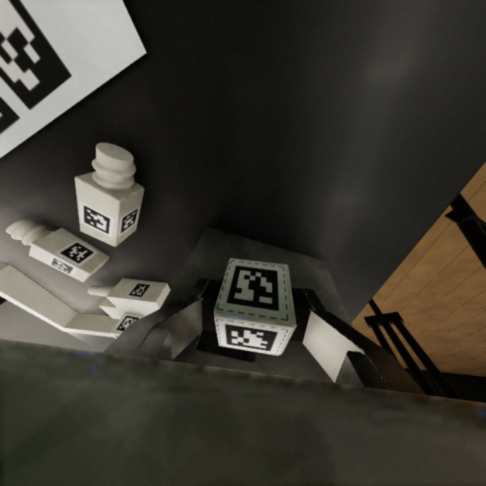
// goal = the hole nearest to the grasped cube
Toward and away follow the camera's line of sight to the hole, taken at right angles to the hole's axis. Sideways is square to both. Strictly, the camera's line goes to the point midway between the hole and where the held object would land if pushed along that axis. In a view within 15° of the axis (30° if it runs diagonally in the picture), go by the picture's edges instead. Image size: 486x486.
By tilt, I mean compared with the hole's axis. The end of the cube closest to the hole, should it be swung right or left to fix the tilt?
It should be swung left.

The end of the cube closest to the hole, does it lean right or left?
It leans right.

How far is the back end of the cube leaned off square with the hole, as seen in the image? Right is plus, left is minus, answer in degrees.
-13°

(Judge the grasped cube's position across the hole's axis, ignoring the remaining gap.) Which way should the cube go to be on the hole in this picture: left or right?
left

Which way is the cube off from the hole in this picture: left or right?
right

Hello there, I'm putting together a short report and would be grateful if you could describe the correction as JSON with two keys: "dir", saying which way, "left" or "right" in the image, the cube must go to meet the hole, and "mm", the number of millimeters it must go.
{"dir": "left", "mm": 8.4}

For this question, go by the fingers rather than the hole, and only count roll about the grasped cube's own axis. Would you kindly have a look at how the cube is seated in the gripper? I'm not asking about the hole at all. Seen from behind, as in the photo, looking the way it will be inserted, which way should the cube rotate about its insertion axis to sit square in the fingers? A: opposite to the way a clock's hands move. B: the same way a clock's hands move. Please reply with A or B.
A
